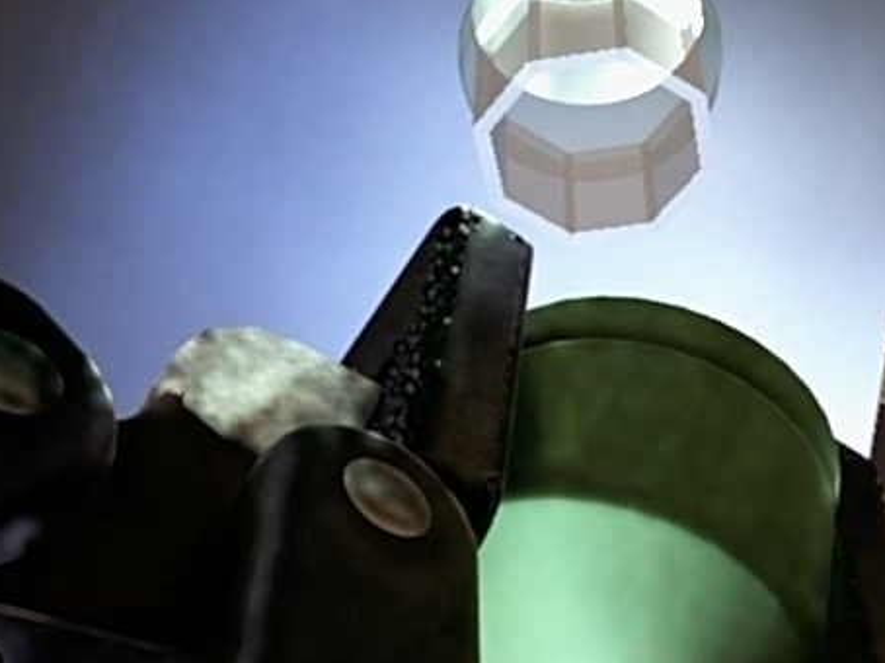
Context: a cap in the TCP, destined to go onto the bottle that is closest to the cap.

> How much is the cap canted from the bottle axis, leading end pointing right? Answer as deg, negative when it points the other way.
+13

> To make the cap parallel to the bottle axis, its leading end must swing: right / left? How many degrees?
Left, 13°

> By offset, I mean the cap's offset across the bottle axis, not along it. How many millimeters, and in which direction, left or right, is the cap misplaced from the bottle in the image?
2.1 mm, right

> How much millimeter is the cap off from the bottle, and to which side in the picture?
2.1 mm to the right

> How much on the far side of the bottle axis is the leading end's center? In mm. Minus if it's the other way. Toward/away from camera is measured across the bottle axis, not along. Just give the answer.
+0.6

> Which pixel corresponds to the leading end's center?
(642, 442)

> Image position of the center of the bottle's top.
(595, 151)

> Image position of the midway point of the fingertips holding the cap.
(600, 424)

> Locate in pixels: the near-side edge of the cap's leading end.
(633, 294)

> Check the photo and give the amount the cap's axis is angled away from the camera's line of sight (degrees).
48°

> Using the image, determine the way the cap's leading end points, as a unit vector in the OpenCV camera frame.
[0.22, -0.50, 0.84]

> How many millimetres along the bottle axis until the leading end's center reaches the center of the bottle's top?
33.4 mm

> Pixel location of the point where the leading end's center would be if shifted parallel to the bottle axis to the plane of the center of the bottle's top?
(619, 154)

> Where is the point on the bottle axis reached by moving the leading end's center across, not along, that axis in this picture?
(611, 438)

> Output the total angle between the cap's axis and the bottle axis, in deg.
13°
